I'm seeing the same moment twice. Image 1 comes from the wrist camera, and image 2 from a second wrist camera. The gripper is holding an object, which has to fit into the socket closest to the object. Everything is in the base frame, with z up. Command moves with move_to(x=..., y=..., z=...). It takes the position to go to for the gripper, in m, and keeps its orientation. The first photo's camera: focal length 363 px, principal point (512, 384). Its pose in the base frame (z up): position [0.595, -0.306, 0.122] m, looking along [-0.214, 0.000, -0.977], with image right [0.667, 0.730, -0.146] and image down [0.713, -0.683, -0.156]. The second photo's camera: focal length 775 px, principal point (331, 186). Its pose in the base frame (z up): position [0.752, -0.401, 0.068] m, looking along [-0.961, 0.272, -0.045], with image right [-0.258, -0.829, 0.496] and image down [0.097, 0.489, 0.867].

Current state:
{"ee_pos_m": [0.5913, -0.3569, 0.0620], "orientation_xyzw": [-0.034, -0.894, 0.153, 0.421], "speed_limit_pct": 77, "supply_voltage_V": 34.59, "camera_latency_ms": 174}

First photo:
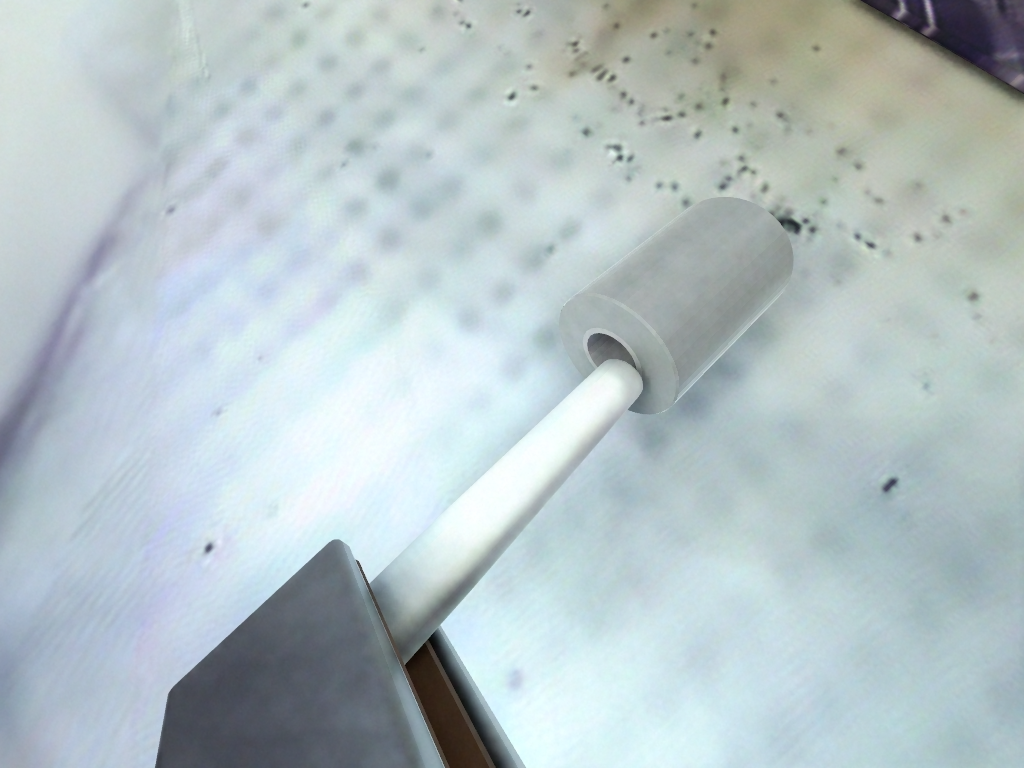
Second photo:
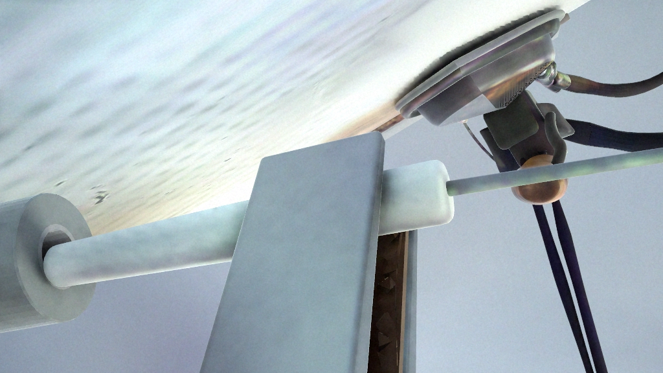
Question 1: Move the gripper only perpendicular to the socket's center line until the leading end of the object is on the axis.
move_to(x=0.5866, y=-0.3575, z=0.0602)
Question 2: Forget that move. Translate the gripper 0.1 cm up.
move_to(x=0.5913, y=-0.3569, z=0.0630)
